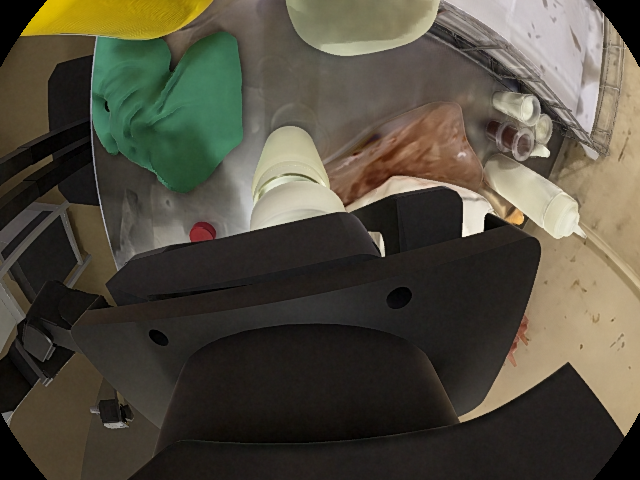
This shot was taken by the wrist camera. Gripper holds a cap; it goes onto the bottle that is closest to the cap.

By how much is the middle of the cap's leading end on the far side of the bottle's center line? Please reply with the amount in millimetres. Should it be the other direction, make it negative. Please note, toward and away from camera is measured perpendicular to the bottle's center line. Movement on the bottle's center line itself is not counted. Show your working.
Leading end at [298, 222], bottle at [291, 209]
Gap along the axis ≈ 20.9 mm
Pushed straight on, it lands at [297, 205]
Its miss has a component of 3.1 px to the near side
Scale that way ≈ 1.38 px/mm
Offset = 3.1 / 1.38 = 2.2 mm
=> -2.2
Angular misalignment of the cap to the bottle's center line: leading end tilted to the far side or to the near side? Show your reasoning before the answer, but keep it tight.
Leading end at [298, 222]
10 mm back along its center line: [300, 234]
If it were straight, that would be at [299, 232]
The difference has a component of 1.9 px to the far side
At about 1.56 px/mm, that's 1.9 / 1.56 = 1.2 mm
Its tail end leans asin(1.2 / 10) = 7° that way, so its leading end points to the near side
=> Near side
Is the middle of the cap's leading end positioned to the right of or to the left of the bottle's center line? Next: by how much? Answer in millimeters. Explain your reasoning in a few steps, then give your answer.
Leading end at [298, 222], bottle at [291, 209]
Gap along the axis ≈ 20.9 mm
Pushed straight on, it lands at [297, 205]
Its miss has a component of 6.0 px right
Scale that way ≈ 1.57 px/mm
Offset = 6.0 / 1.57 = 3.8 mm
=> 3.8 mm right
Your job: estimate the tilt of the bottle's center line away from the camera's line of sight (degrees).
28
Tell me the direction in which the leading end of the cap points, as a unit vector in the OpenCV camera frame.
[-0.14, -0.67, 0.73]
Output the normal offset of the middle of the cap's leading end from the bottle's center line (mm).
4.5
